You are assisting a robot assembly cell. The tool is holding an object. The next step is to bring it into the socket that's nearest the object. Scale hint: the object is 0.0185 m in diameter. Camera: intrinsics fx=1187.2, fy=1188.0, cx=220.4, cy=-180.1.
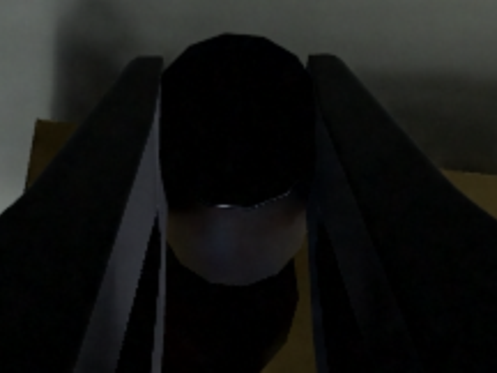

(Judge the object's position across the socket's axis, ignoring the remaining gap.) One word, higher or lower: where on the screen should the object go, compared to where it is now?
lower

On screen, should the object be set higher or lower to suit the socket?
lower

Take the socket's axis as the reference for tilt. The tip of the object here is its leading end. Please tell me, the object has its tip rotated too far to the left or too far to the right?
Too far to the right.

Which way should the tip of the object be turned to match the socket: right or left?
Left

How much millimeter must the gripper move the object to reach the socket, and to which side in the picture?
3 mm to the left

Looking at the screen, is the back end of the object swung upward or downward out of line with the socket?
upward

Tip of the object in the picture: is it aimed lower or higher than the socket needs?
lower
